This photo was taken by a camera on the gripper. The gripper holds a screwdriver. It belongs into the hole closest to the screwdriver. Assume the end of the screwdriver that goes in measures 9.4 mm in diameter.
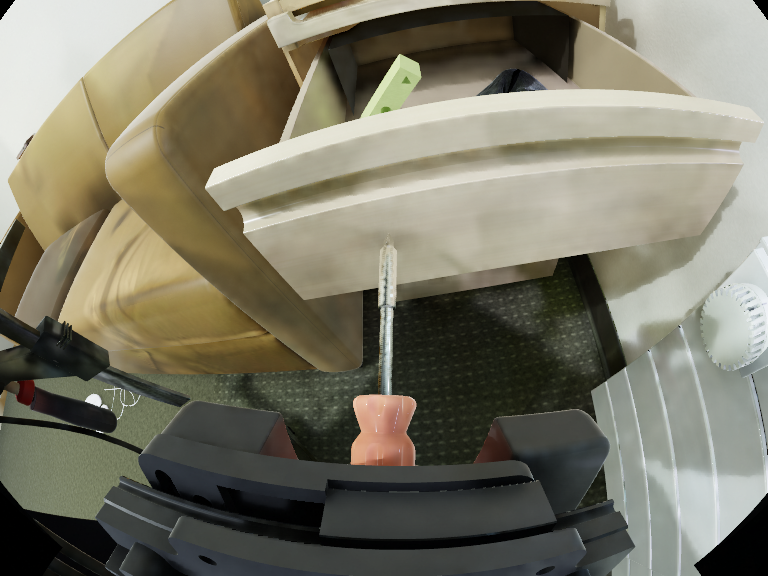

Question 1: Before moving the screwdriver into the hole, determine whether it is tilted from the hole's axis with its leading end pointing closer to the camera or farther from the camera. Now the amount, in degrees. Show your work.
Leading end at (388, 234)
50 mm back along its center line: (386, 315)
If it were straight, that would be at (386, 311)
The difference has a component of 4.9 px farther from the camera
At about 0.86 px/mm, that's 4.9 / 0.86 = 5.7 mm
Its rear end leans asin(5.7 / 50) = 7° that way, so its leading end points closer to the camera
Answer: 7° closer
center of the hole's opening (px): (386, 111)
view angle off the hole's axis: 28°
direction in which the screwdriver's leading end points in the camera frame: [0.03, -0.91, 0.41]
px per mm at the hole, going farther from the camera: 0.9
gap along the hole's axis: 149.9 mm
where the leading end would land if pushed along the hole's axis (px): (391, 111)
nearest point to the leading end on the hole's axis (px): (380, 234)
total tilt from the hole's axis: 7°
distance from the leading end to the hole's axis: 5.1 mm
